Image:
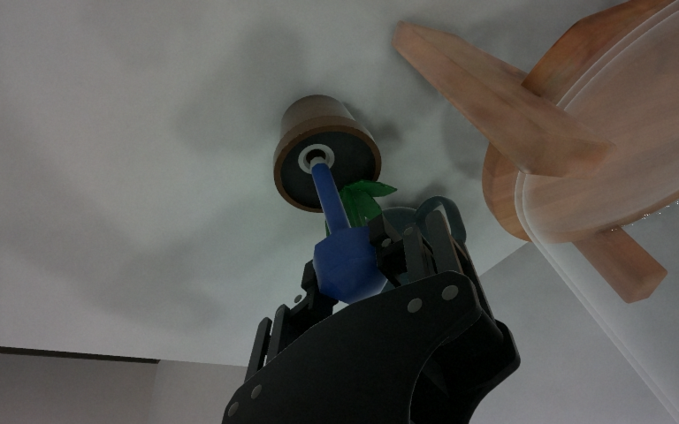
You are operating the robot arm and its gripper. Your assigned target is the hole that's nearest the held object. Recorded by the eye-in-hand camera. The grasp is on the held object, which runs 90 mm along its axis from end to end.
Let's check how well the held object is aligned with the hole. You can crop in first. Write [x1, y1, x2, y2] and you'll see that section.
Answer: [260, 120, 360, 220]
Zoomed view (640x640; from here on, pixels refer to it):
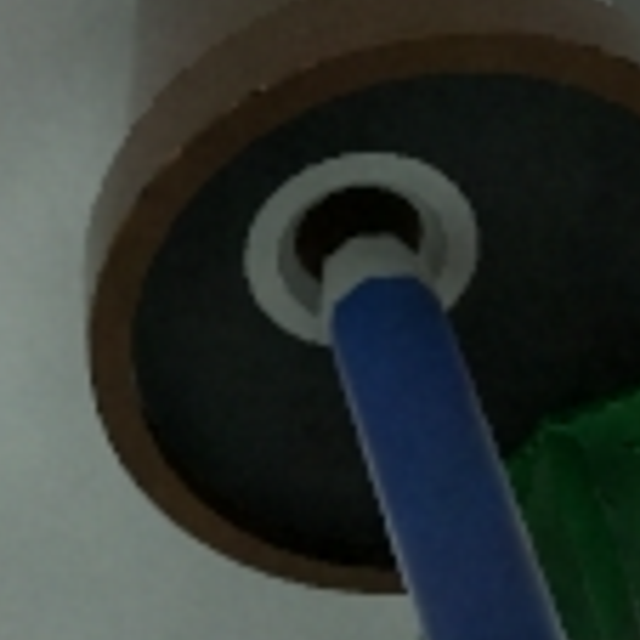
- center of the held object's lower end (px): [368, 271]
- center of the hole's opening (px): [363, 254]
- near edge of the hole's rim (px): [346, 188]
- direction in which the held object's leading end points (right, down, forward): [-0.25, -0.72, 0.65]
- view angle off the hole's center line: 36 degrees
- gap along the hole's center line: 3.1 mm
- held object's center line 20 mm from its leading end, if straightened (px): [402, 406]
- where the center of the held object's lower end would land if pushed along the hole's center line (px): [363, 252]
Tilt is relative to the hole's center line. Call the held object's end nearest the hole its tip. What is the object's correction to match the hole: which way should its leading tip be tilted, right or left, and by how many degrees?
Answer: Right, 3 degrees
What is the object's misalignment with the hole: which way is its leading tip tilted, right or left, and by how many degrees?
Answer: Left, 3 degrees
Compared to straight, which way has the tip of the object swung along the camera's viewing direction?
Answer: Toward the camera
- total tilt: 5 degrees
